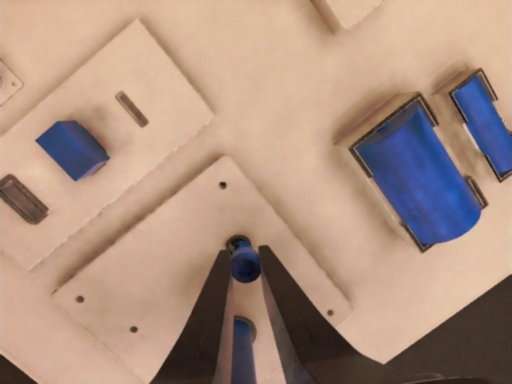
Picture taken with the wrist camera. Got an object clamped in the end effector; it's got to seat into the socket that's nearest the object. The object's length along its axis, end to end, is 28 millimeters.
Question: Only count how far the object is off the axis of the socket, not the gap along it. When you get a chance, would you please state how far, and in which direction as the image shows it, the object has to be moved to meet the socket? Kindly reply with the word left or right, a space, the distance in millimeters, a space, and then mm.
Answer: left 2.3 mm
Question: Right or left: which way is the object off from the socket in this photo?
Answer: It's off to the right.
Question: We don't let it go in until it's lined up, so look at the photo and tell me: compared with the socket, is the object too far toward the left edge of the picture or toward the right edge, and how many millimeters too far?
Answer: Toward the right edge, 2.3 mm
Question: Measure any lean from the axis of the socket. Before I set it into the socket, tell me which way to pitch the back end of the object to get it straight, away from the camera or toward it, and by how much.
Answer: Away from the camera by 8°
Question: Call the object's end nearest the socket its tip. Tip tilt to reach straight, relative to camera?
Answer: 8° toward the camera.
